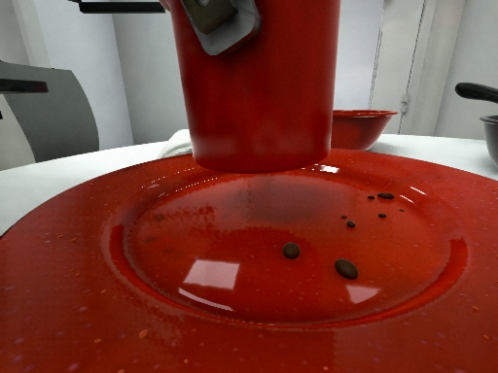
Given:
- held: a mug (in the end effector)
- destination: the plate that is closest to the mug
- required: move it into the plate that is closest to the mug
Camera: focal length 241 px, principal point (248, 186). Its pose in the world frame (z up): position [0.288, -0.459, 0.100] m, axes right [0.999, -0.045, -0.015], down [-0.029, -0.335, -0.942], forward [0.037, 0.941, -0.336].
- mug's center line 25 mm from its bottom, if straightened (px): (260, 112)
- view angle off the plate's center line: 71°
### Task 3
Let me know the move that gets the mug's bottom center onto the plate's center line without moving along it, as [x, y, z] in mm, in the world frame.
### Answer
[1.1, 0.2, 0.0]
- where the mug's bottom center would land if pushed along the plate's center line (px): (260, 184)
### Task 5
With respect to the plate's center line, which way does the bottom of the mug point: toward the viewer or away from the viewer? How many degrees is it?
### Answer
1° away
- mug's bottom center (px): (260, 155)
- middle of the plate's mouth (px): (262, 184)
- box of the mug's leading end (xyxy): [194, 142, 328, 175]
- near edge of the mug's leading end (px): (260, 175)
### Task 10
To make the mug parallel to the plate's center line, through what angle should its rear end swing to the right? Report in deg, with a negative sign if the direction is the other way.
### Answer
3
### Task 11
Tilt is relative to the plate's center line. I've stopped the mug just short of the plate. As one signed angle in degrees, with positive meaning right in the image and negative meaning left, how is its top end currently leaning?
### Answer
-3°
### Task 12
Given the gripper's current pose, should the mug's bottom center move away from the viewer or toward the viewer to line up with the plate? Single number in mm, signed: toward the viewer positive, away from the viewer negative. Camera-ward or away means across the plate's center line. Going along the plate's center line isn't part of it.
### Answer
0
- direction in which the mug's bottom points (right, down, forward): [0.06, 0.93, 0.35]
